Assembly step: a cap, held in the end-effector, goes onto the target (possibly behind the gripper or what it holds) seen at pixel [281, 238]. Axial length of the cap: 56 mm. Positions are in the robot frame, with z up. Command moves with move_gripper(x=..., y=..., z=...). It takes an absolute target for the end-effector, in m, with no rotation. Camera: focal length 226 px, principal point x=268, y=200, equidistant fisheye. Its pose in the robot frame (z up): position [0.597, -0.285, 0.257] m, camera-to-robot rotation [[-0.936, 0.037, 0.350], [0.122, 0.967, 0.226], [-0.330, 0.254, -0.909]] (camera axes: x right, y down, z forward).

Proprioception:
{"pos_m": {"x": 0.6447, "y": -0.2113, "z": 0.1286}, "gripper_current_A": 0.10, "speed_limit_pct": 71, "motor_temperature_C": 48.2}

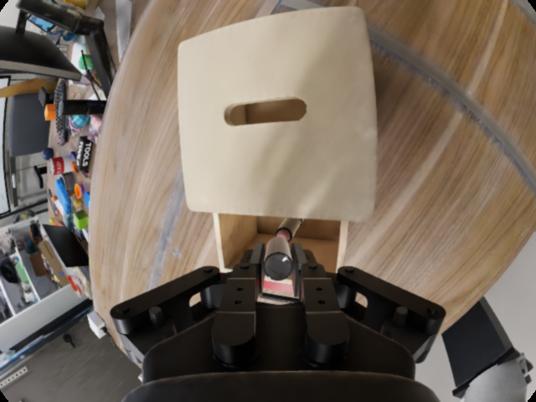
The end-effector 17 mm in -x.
move_gripper(x=0.6277, y=-0.2113, z=0.1286)
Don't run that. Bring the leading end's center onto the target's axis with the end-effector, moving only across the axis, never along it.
move_gripper(x=0.6446, y=-0.2142, z=0.1286)
